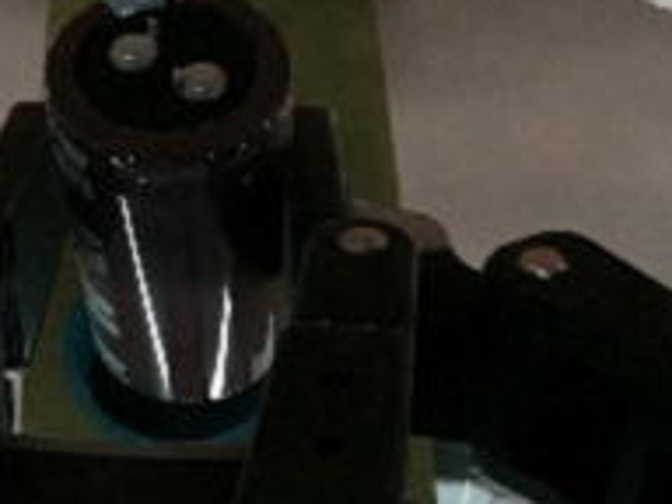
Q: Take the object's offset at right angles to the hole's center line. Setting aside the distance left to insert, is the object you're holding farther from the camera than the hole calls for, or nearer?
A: Farther
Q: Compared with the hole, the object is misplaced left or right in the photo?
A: Right
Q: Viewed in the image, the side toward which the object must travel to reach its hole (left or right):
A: Left
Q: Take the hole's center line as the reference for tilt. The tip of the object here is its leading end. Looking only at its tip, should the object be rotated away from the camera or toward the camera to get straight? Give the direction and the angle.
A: Away from the camera, 12°
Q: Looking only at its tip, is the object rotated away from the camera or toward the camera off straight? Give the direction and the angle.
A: Toward the camera, 12°
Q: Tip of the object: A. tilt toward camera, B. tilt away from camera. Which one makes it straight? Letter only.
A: B
